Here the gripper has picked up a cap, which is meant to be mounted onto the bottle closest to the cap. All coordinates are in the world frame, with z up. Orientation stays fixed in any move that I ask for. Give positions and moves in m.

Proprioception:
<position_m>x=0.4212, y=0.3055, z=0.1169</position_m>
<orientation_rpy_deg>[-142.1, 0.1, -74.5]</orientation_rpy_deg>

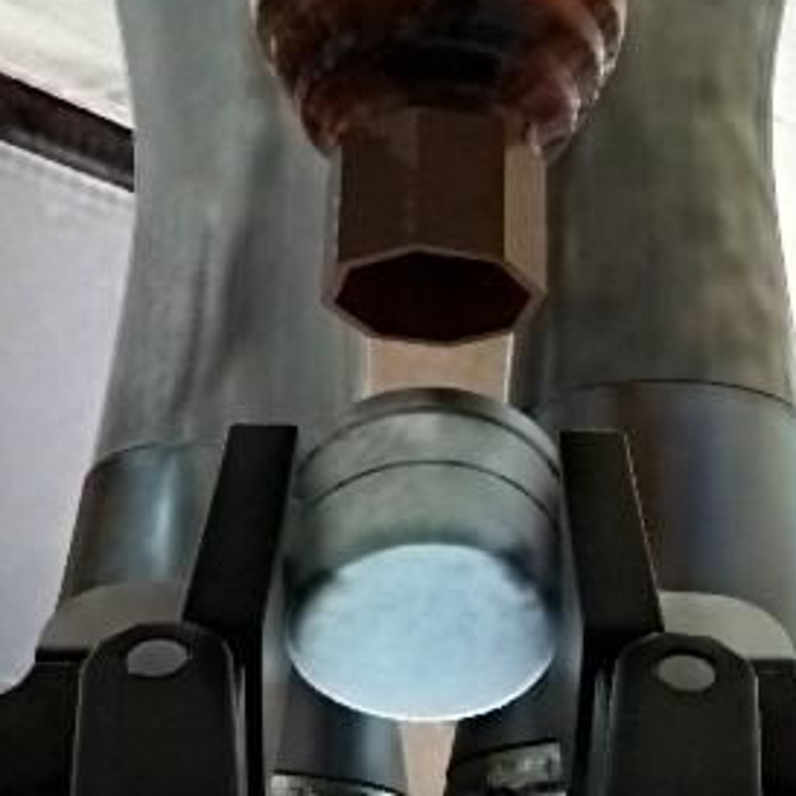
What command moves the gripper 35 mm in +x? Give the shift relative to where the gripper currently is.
x=0.0350, y=0.0000, z=0.0000
